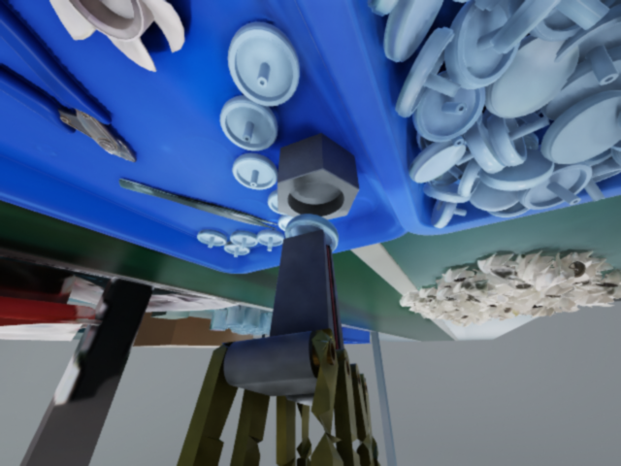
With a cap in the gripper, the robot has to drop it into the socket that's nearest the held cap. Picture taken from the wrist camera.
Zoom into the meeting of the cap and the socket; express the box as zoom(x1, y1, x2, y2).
zoom(260, 160, 370, 270)
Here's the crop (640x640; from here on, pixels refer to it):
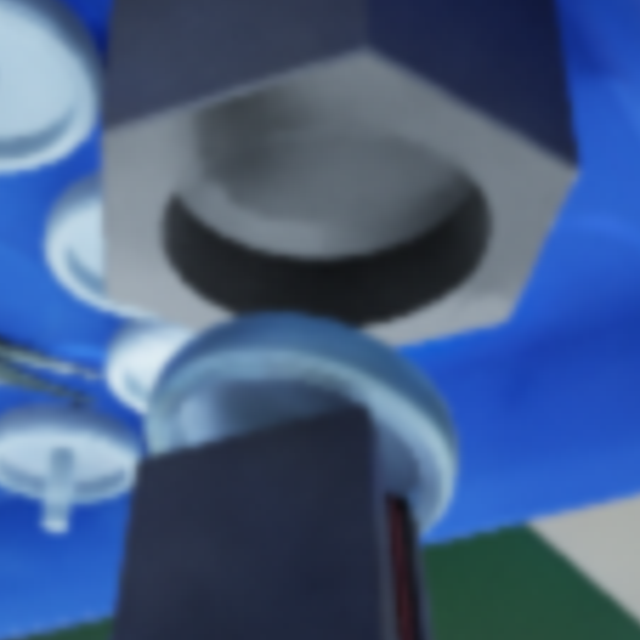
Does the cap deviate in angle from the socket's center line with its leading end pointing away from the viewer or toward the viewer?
away
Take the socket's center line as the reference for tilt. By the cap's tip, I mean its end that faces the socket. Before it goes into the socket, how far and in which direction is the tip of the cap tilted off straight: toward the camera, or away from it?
12° away from the camera
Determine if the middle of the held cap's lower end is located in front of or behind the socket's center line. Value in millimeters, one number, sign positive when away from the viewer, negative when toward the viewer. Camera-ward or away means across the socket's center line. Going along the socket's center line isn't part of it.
-1
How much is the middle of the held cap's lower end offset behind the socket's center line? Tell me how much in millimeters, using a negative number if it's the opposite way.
-1
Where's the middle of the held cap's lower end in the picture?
[308, 419]
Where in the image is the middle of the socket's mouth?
[325, 240]
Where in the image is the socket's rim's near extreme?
[325, 126]
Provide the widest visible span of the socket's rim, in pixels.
330 px
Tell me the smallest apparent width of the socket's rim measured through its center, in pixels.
204 px
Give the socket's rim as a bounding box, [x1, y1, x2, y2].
[161, 126, 491, 330]
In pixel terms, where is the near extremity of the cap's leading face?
[313, 313]
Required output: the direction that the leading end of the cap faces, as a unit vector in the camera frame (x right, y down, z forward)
[0.22, -0.74, 0.64]
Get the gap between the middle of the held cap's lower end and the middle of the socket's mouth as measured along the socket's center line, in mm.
24 mm
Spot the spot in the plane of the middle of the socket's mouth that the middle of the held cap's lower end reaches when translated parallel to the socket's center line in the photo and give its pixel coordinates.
[306, 233]
